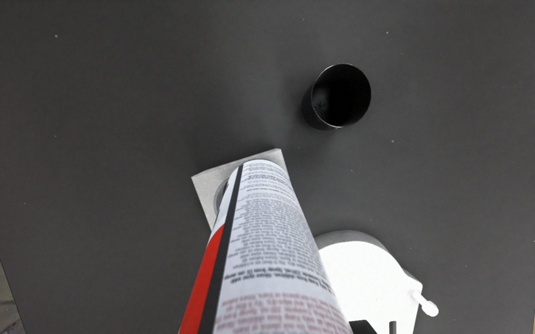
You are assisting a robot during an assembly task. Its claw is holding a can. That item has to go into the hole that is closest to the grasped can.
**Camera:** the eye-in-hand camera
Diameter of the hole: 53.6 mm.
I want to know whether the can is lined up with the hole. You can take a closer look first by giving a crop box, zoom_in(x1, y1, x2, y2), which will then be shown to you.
zoom_in(130, 74, 390, 334)
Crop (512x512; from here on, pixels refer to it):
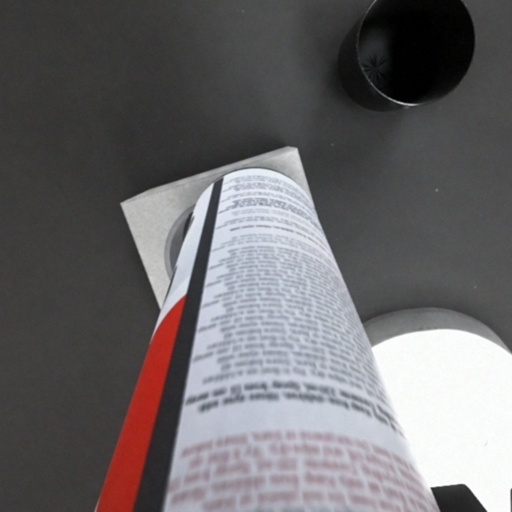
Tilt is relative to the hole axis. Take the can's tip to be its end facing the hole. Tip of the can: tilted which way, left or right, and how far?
3° to the left
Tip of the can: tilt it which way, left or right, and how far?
3° to the right
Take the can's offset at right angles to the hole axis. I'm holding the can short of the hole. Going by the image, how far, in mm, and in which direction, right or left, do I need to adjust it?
10.2 mm, left
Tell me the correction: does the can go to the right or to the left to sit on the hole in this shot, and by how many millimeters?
To the left, 10.2 millimeters
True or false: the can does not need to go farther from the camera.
False
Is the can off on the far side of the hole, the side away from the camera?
No
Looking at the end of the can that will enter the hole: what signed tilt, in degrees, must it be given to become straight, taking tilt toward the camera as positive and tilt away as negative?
-14°
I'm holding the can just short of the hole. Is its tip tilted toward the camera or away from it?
Toward the camera.
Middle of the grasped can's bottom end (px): [254, 221]
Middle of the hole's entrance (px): [226, 256]
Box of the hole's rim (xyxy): [169, 201, 282, 309]
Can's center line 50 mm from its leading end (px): [257, 300]
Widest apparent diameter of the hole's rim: 113 px
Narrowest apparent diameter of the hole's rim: 108 px
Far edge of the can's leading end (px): [245, 270]
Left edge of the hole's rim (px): [169, 249]
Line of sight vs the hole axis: 20°
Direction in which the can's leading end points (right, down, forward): [-0.06, -0.37, 0.93]
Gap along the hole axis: 10.5 mm
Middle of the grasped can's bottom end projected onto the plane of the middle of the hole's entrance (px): [254, 216]
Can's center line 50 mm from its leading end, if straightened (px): [254, 262]
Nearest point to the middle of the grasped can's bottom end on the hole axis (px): [224, 264]
